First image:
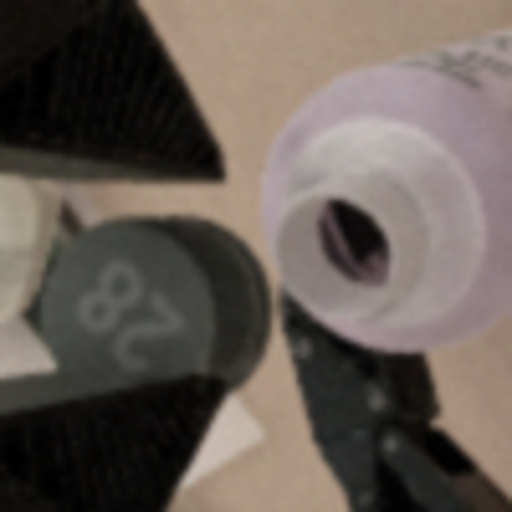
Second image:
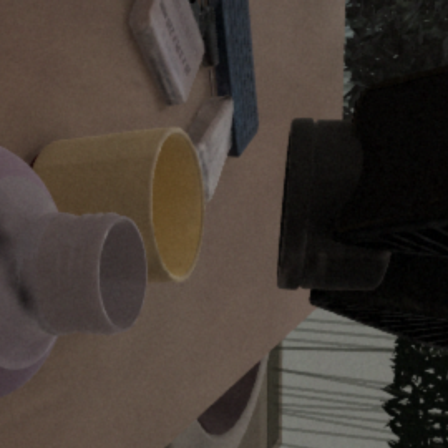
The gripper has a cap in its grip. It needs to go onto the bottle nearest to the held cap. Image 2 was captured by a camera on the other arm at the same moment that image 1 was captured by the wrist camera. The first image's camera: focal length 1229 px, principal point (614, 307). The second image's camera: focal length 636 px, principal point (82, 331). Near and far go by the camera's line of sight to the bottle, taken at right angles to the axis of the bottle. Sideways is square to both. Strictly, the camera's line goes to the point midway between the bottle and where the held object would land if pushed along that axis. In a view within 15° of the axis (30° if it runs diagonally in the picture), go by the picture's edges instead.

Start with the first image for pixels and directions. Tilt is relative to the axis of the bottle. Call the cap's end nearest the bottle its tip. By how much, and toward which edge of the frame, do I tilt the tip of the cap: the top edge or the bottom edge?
13° toward the top edge
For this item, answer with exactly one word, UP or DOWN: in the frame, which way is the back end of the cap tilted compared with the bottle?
UP
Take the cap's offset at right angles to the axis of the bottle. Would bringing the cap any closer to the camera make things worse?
No
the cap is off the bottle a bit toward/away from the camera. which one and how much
away, 12.4 mm
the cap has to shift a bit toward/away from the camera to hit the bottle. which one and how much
toward, 12.4 mm
